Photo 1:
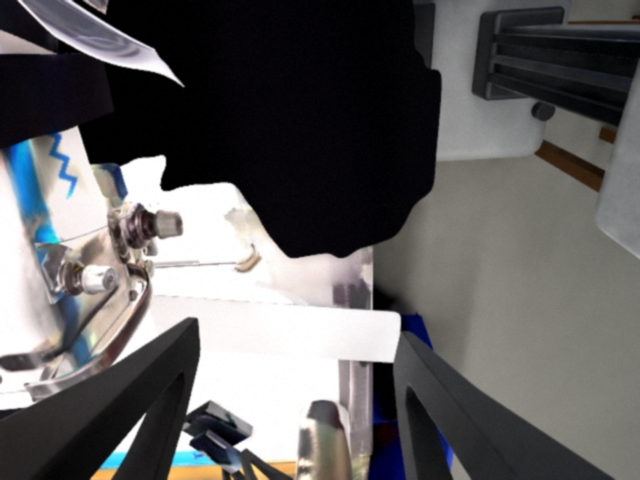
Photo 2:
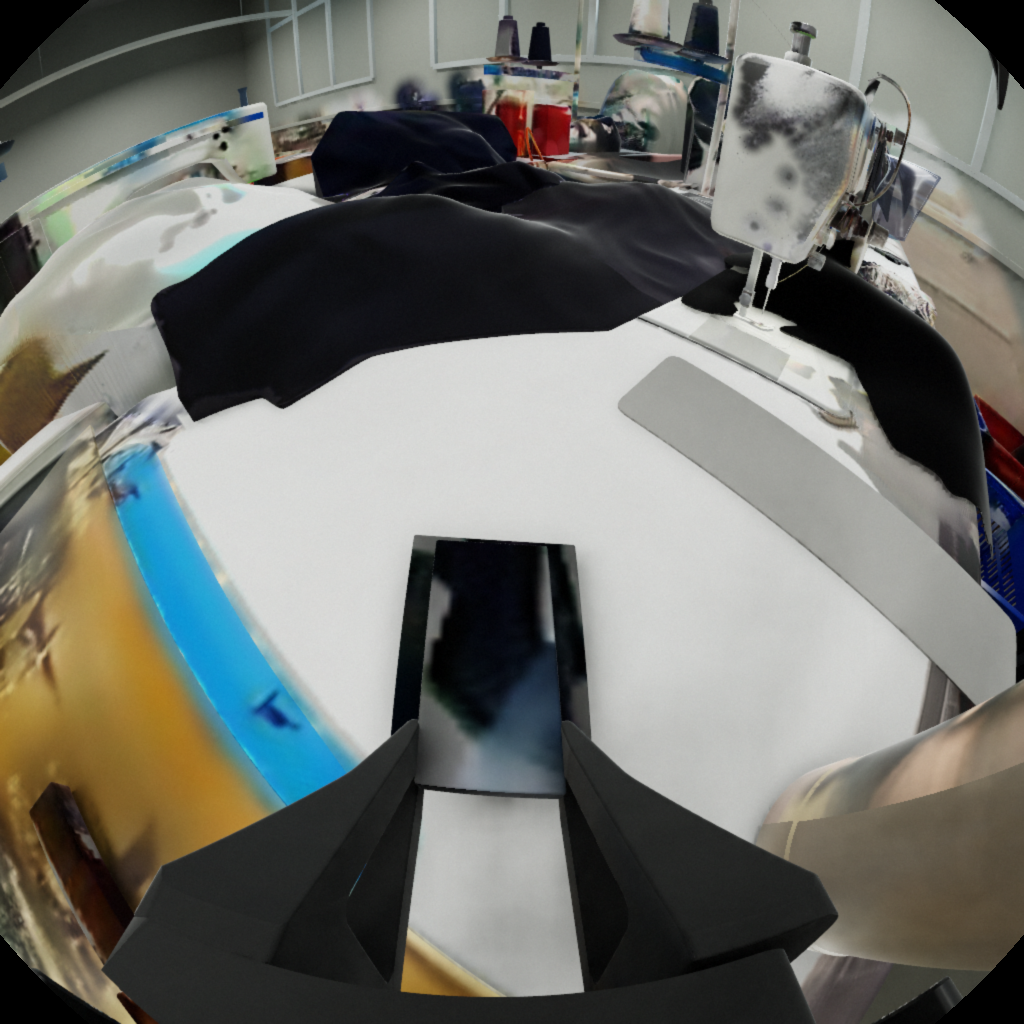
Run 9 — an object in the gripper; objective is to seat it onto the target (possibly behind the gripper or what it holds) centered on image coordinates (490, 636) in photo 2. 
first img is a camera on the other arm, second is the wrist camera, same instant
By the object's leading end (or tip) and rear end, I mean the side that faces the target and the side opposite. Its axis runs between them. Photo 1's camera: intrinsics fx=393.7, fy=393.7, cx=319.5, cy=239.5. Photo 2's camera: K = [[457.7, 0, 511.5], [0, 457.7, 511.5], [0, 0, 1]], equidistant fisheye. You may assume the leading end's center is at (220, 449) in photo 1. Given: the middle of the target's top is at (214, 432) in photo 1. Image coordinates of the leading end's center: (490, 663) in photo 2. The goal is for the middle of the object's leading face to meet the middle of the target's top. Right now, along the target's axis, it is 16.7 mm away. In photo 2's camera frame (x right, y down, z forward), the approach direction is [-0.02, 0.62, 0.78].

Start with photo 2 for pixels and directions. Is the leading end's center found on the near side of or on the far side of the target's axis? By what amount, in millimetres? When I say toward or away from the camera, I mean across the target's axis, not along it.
Near side, 15.1 mm
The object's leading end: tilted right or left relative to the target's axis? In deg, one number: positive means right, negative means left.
-1.1
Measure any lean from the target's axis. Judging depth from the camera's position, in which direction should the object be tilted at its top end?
Toward the camera's position
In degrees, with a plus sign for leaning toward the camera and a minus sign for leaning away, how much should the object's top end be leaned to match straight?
+5.6°
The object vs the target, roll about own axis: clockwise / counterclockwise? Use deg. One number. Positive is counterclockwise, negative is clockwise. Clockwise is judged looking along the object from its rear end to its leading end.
+1.4
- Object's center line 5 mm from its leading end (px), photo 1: (219, 452)
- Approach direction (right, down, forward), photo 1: [0.00, -0.48, 0.88]
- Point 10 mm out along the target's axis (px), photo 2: (490, 623)
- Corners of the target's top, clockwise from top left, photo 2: (413, 534), (575, 537), (591, 756), (385, 750)
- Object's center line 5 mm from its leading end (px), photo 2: (490, 655)
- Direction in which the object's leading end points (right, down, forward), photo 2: [-0.03, 0.70, 0.72]
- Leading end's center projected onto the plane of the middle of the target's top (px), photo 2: (492, 681)
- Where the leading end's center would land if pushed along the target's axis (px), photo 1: (223, 437)
